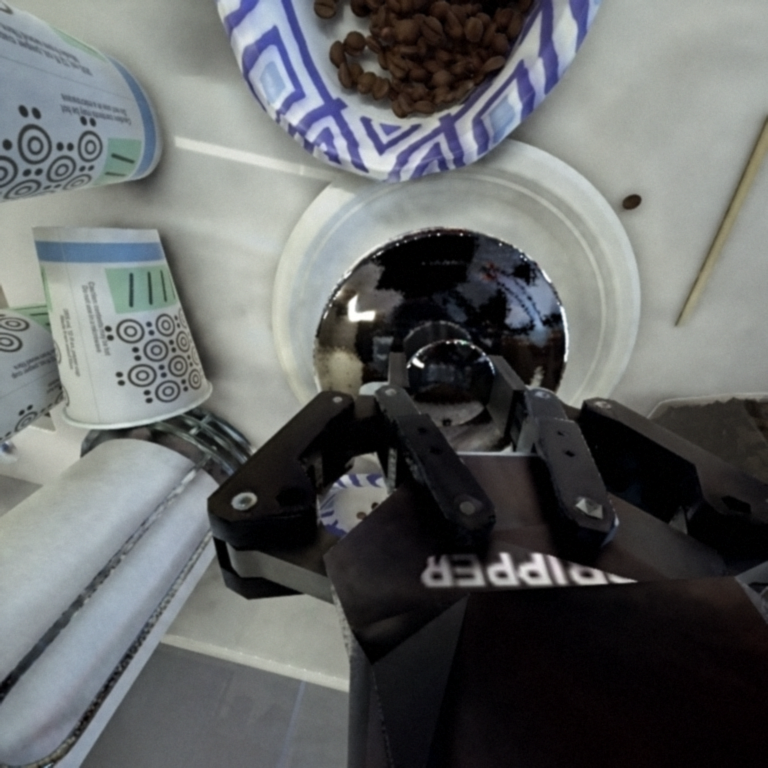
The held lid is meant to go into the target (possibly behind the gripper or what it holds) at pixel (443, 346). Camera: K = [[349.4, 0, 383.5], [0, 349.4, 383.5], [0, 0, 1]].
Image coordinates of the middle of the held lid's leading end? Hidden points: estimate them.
[435, 356]
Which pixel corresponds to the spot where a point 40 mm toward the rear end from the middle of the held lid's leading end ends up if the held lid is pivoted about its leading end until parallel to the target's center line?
[433, 393]
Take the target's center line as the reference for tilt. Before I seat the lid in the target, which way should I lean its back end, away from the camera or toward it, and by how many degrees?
Away from the camera, by 5.4 degrees.
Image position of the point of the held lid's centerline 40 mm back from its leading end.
[448, 386]
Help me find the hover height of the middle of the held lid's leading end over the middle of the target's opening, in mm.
33.5 mm
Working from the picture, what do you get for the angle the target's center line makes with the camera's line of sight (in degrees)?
23.6°
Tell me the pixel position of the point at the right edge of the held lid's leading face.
[553, 350]
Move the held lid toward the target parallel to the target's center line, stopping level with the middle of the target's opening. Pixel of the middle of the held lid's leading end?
[436, 333]
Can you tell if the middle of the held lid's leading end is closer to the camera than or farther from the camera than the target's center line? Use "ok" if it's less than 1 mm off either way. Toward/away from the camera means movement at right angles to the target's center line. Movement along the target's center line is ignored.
Closer
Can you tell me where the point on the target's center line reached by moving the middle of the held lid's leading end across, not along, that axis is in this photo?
[443, 371]
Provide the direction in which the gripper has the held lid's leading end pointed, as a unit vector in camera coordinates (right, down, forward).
[-0.01, -0.41, 0.91]
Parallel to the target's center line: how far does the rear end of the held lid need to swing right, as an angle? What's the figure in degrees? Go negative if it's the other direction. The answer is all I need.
-9.2
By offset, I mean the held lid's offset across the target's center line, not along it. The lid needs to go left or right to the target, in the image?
Right
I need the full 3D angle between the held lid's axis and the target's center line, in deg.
10.6°
